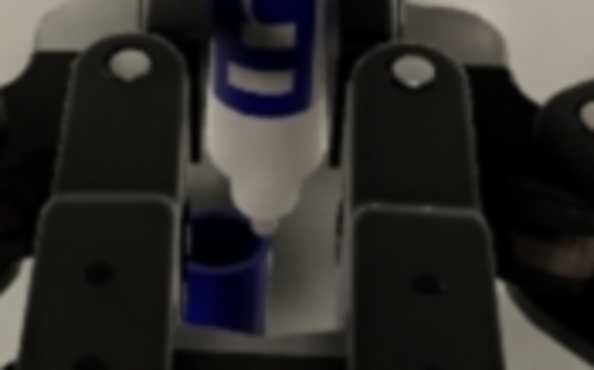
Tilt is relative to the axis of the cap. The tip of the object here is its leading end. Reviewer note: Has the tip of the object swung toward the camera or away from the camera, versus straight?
The tip has swung 16° away from the camera.
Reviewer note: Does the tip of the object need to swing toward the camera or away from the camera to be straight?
The tip needs to swing 16° toward the camera.
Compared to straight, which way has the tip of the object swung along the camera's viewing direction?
Away from the camera
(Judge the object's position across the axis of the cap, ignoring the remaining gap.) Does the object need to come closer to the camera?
No.
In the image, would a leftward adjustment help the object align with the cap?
Yes
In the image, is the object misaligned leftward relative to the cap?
No
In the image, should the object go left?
Yes
